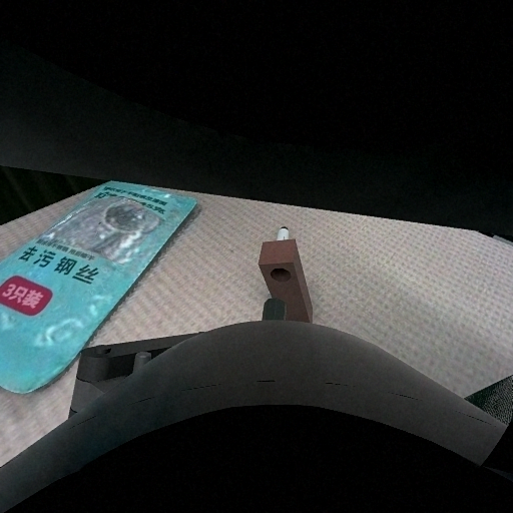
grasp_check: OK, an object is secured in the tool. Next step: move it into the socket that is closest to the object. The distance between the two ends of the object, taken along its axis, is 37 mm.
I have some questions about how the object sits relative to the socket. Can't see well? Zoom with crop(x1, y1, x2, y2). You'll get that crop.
crop(220, 230, 330, 340)
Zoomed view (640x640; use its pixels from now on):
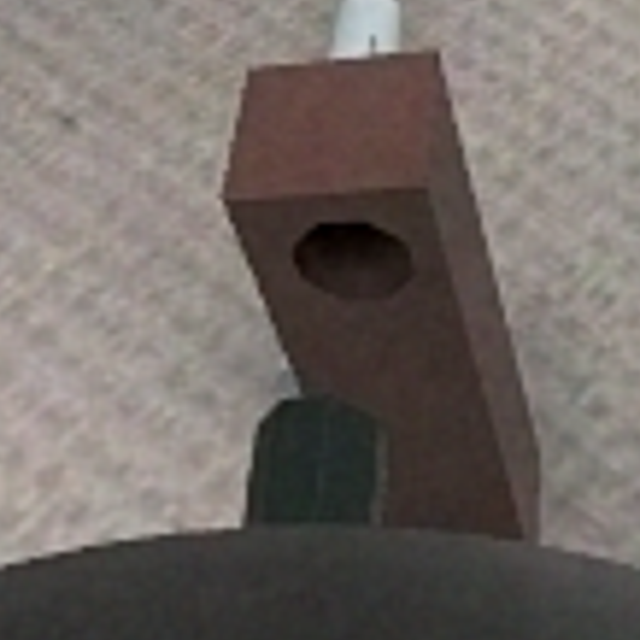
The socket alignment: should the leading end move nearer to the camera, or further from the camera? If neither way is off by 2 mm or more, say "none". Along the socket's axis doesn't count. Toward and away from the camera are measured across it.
Further
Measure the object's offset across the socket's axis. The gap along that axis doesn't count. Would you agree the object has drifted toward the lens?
Yes
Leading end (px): (321, 437)
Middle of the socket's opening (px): (353, 261)
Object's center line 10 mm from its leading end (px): (314, 503)
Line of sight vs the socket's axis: 50.1 degrees
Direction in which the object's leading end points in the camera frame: [0.14, -0.63, 0.76]
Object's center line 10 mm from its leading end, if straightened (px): (311, 509)
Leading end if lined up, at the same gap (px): (327, 455)
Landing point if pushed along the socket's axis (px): (348, 242)
